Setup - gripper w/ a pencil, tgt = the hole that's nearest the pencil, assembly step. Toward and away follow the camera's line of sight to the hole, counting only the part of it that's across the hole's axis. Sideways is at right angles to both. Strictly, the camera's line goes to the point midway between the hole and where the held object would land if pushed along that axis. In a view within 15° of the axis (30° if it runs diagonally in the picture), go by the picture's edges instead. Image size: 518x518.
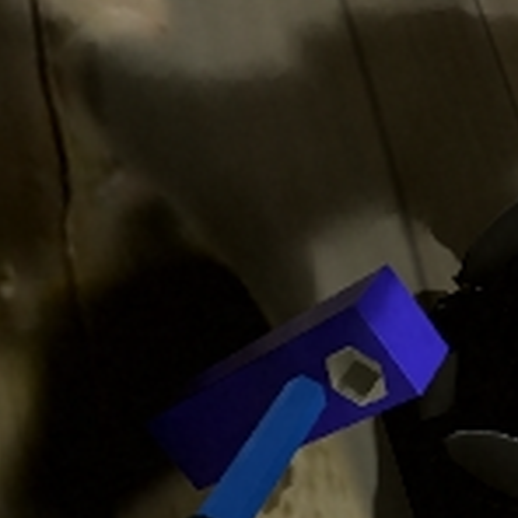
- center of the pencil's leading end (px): (306, 393)
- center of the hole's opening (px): (355, 376)
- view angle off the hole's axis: 40.9°
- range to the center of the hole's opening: 20.8 cm
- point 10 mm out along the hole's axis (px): (338, 400)
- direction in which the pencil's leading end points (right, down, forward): [0.45, -0.59, 0.67]
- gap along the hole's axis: 17 mm
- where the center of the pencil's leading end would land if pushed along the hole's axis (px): (339, 351)
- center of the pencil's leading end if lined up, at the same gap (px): (324, 419)
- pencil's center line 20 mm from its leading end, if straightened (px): (263, 448)
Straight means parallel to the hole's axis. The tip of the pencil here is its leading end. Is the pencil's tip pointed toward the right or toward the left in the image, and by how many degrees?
Toward the left, 3.5°
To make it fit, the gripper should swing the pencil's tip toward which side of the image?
Right
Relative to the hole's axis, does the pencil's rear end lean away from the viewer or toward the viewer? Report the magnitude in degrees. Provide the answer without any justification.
away, 0.4°
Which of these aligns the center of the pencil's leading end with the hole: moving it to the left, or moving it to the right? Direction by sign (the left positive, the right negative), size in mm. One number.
-6
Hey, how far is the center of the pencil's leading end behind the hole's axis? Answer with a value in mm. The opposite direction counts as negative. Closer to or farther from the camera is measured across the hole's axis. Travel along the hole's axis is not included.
-3
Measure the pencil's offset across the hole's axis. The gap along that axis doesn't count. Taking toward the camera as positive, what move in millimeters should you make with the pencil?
-3 mm
